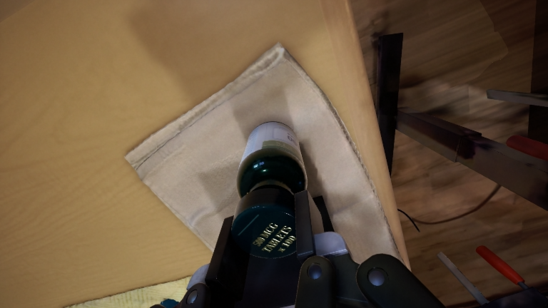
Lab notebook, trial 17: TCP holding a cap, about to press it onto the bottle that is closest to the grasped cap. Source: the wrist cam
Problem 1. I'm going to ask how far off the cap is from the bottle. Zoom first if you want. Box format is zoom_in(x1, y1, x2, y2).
zoom_in(230, 150, 330, 250)
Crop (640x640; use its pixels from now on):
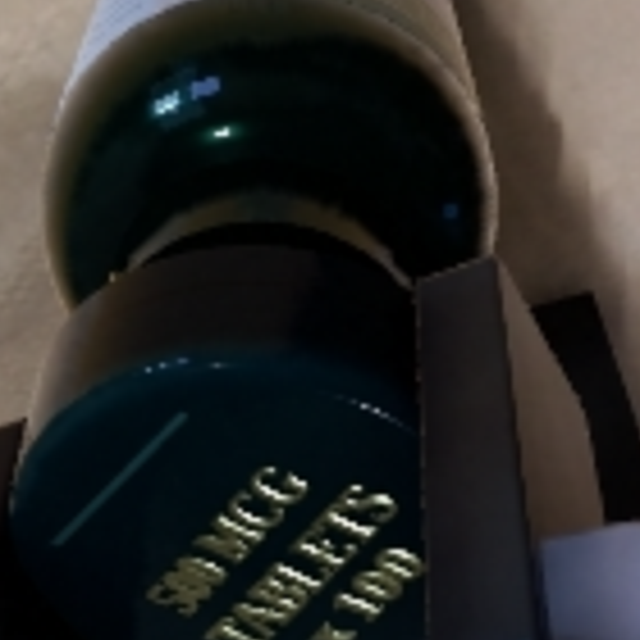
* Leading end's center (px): [259, 416]
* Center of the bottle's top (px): [261, 362]
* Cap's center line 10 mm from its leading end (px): [254, 506]
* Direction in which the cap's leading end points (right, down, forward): [0.02, -0.49, 0.87]
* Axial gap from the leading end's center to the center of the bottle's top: 0.005 m
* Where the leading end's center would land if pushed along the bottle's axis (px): [261, 377]
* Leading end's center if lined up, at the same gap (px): [260, 401]
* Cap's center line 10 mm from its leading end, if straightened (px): [255, 497]
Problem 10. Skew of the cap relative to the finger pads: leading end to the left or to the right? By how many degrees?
Left, 2 degrees
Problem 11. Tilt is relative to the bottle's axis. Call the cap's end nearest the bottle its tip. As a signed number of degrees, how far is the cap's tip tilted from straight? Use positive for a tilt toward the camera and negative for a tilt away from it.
+6°
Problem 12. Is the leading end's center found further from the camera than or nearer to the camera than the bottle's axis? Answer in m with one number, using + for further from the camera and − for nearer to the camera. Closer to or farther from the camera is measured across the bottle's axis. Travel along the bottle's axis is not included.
0.002
